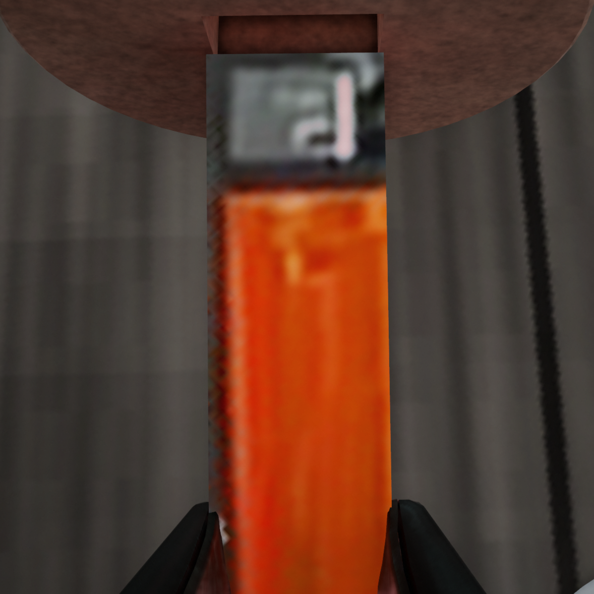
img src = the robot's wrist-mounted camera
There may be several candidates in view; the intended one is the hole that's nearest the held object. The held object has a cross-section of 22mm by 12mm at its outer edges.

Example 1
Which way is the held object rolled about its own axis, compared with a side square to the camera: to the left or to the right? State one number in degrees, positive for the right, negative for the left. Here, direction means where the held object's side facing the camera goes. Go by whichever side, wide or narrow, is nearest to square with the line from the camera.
-1

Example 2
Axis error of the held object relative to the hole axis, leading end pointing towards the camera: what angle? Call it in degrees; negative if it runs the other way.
9

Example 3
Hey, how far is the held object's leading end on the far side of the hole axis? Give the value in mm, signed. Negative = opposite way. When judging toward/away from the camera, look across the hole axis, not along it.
-0.1

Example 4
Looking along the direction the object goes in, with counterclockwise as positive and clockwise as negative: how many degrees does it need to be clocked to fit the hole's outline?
2°

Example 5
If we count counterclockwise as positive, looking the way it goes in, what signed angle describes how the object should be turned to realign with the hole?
2°

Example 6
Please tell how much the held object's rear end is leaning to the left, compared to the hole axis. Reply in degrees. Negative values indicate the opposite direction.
-1

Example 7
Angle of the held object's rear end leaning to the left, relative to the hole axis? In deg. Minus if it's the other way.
-1
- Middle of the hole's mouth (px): [294, 41]
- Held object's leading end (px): [295, 69]
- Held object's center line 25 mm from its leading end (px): [297, 258]
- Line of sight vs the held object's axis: 71°
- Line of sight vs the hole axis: 60°
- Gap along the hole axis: 4.1 mm
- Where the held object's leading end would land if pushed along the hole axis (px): [295, 41]
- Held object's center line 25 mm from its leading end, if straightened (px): [294, 253]
